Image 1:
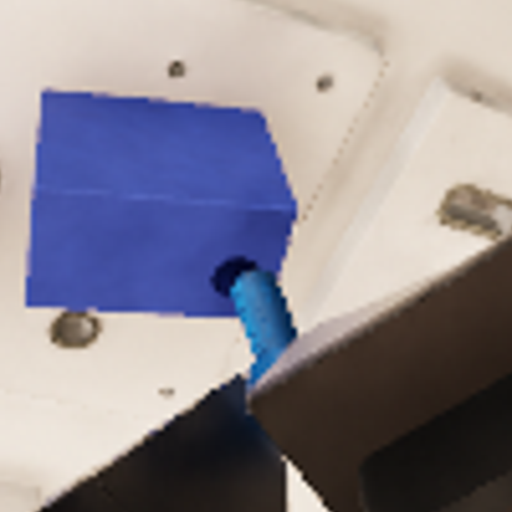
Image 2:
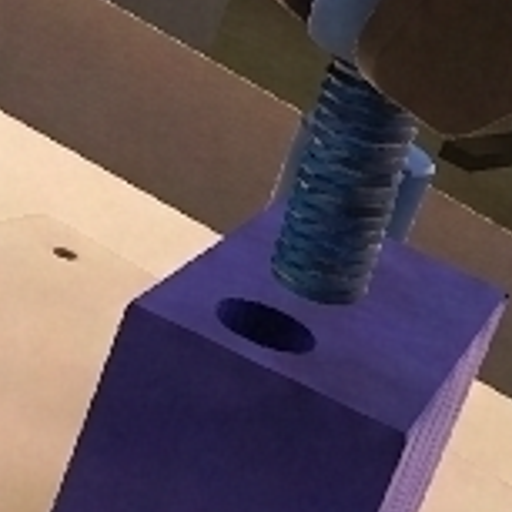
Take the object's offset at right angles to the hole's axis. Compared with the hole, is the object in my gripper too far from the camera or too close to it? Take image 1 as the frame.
It's too close to the camera.
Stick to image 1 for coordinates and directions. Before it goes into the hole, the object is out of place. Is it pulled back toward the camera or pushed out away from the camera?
Pulled back
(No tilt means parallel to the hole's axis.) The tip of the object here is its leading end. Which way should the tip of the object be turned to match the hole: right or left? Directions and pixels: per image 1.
Right
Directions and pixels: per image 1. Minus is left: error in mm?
3 mm
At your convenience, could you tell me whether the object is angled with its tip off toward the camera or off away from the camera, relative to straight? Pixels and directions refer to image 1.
Toward
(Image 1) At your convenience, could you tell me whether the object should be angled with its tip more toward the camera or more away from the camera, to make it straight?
Away
